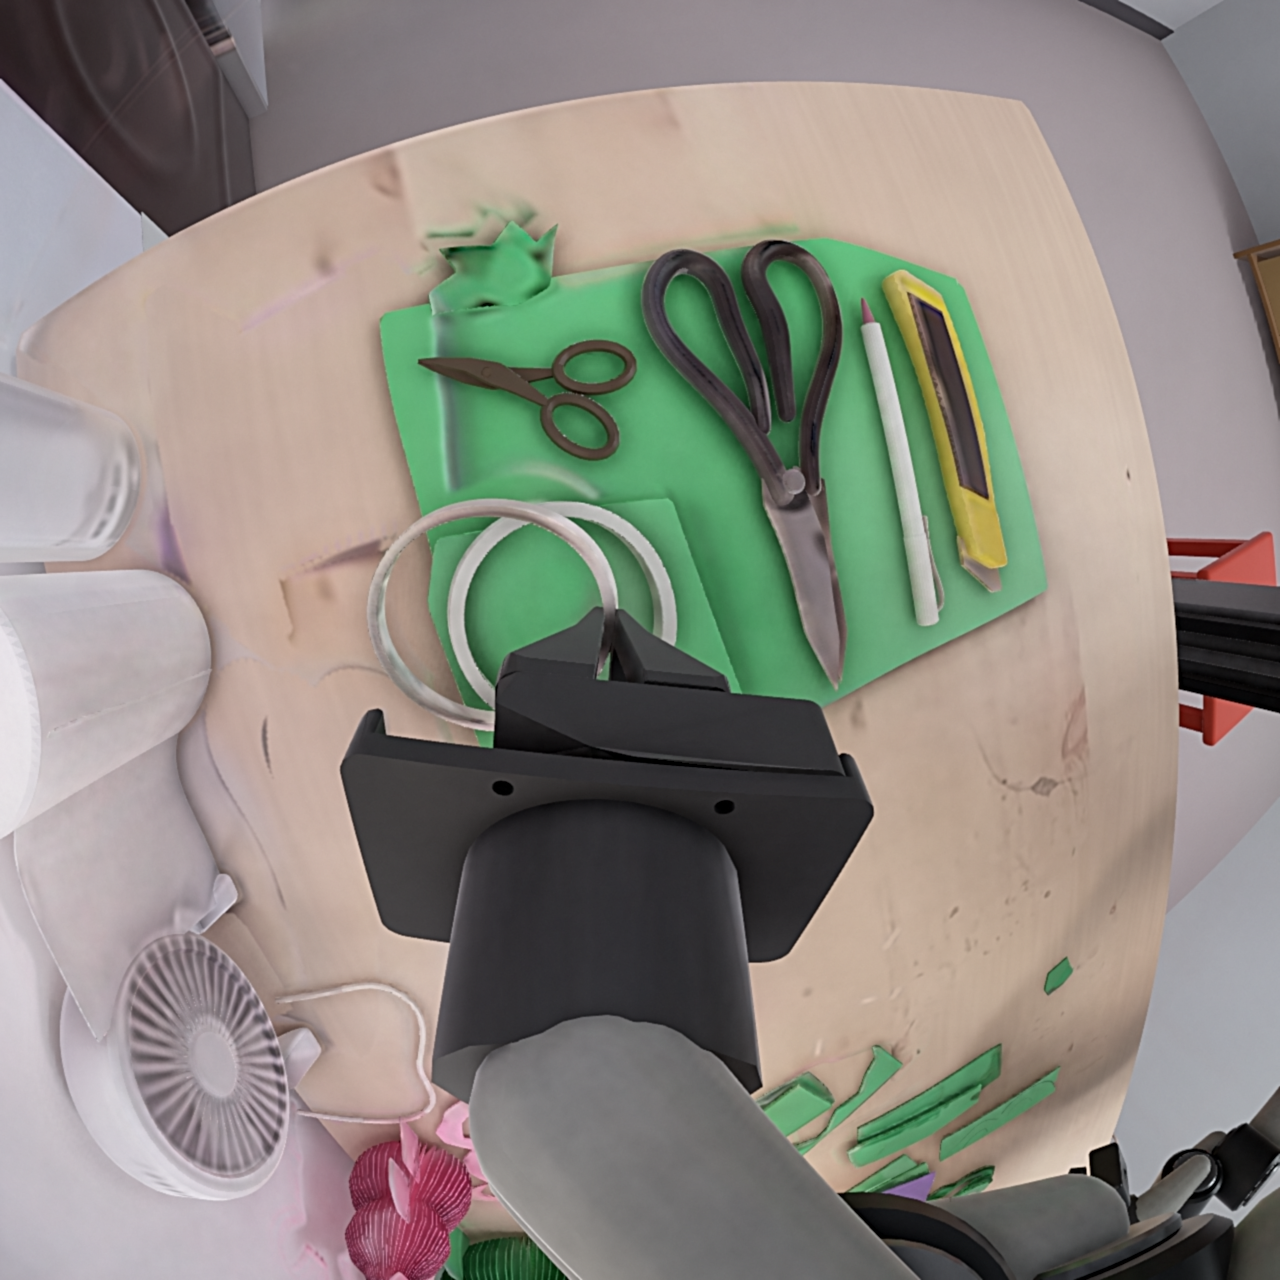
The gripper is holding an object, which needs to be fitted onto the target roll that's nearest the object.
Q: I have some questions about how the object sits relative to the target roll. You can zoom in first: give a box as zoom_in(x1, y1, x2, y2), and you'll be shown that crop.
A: zoom_in(170, 340, 720, 890)
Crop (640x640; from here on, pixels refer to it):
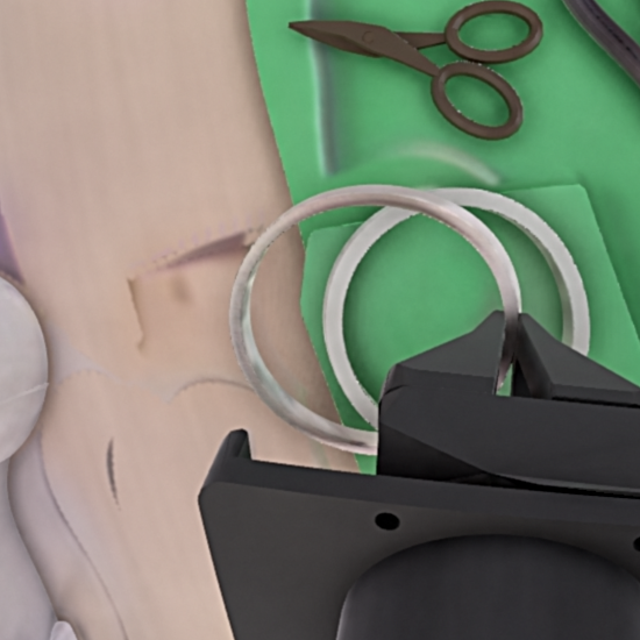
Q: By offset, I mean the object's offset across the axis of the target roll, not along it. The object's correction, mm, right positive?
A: 27 mm
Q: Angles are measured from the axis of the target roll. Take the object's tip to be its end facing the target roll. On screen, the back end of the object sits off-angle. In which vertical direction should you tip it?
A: Up
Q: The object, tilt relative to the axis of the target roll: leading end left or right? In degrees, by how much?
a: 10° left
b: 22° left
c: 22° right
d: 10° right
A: d
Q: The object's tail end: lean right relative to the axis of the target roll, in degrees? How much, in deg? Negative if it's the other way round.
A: -10
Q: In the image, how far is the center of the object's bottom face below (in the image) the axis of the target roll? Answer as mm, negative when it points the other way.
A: -4
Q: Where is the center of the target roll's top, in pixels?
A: [460, 325]
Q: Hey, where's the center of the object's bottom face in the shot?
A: [374, 318]
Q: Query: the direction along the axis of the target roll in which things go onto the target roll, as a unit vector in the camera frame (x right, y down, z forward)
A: [-0.19, -0.12, 0.97]
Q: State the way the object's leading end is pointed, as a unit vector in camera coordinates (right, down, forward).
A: [-0.02, -0.42, 0.91]
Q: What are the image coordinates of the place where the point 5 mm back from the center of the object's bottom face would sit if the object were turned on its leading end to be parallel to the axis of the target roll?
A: [373, 319]
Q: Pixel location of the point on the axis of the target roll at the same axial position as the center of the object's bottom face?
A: [465, 330]
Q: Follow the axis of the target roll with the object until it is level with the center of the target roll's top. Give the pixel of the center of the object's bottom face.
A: [376, 313]
